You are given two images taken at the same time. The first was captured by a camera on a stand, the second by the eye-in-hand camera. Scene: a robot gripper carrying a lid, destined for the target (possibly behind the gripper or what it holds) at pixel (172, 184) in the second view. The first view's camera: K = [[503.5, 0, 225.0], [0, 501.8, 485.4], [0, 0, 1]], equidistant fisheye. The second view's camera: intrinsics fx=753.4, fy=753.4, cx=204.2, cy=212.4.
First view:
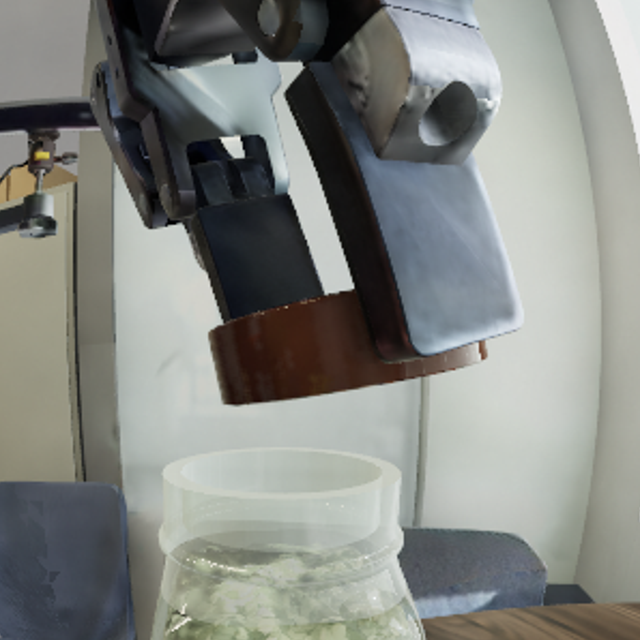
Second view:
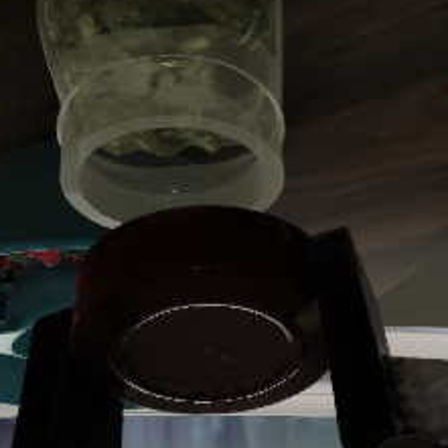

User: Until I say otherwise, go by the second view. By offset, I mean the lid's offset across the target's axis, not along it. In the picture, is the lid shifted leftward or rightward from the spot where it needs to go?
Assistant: It's shifted rightward.
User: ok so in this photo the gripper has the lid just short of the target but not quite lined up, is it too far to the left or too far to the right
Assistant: too far to the right
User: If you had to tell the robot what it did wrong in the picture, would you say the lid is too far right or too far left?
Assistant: I'd say it's too far right.
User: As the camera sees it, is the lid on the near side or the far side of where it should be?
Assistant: the far side
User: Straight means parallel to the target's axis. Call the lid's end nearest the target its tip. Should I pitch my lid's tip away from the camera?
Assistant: No.
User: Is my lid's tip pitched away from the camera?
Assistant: Yes.
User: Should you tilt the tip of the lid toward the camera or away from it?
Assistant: toward
